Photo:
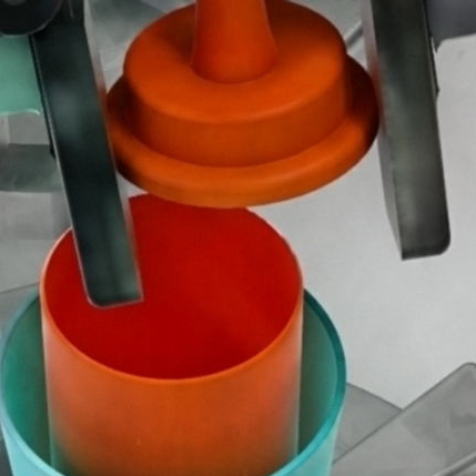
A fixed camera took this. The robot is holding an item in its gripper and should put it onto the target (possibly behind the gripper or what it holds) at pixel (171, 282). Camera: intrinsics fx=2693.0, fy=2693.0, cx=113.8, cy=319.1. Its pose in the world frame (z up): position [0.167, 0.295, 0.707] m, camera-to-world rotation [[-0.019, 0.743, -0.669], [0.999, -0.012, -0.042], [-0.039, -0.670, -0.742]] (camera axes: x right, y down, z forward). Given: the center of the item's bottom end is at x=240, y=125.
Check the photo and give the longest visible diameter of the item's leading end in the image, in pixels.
278 px
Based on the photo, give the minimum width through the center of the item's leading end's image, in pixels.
160 px
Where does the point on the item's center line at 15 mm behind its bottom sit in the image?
x=231, y=26
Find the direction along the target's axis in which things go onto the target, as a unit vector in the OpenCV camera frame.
[0.04, 0.67, 0.74]
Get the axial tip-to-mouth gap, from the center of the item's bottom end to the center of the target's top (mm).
24.5 mm
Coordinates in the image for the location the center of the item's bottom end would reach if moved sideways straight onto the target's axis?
x=167, y=151
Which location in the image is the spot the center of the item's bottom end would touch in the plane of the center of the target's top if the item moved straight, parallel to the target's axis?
x=240, y=257
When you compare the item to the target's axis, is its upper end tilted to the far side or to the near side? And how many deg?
Far side, 9°
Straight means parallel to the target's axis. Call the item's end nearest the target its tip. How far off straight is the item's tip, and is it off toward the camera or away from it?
9°, toward the camera
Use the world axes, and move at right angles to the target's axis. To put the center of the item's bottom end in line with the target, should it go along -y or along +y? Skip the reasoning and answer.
-y
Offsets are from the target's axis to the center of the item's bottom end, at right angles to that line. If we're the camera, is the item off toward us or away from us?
away from us
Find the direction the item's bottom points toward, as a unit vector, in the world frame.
[0.15, 0.06, -0.99]
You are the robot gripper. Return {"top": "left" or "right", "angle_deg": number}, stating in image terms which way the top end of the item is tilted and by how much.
{"top": "left", "angle_deg": 3}
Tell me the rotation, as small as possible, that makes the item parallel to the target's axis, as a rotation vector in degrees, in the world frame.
[-4, 9, 0]
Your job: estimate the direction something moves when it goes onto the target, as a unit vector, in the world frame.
[0.00, 0.00, -1.00]
